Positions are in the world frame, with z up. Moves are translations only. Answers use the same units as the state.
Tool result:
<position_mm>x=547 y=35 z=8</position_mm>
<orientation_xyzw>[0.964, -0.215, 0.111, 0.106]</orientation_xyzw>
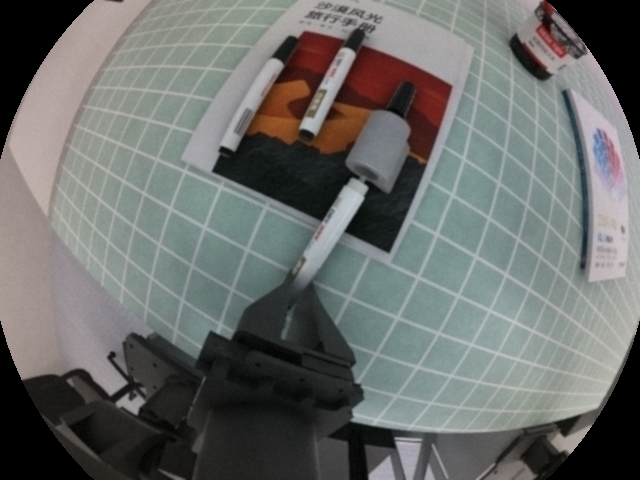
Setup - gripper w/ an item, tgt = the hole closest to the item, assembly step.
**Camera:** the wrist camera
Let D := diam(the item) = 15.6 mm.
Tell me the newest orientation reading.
[0.964, -0.215, 0.111, 0.106]
